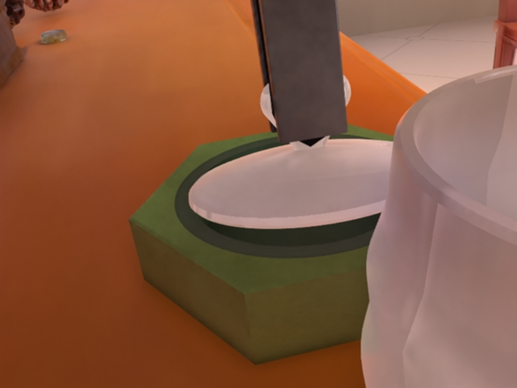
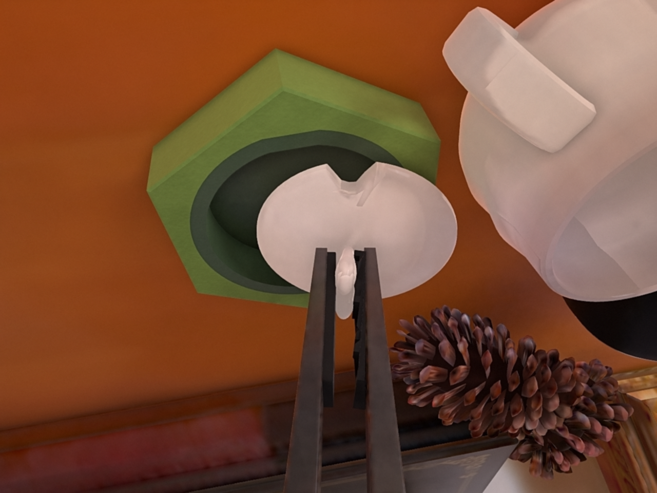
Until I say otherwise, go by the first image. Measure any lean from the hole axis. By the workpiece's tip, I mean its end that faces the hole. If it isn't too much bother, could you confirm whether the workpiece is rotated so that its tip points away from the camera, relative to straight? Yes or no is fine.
No
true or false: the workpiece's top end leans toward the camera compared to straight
false
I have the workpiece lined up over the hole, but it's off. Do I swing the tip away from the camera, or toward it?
Away from the camera.
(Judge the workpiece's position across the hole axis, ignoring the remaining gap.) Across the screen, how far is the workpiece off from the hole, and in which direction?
3.2 mm to the right
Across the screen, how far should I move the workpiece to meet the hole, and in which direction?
3.2 mm to the left
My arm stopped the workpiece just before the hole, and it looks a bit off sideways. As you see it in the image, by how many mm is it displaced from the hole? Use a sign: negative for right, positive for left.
-3.2 mm
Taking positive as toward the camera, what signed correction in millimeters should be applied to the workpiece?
-17.6 mm
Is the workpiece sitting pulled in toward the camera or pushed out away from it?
Pulled in toward the camera, 17.6 mm.
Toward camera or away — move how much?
17.6 mm away from the camera.
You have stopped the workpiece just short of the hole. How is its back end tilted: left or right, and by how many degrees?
Left, 3°
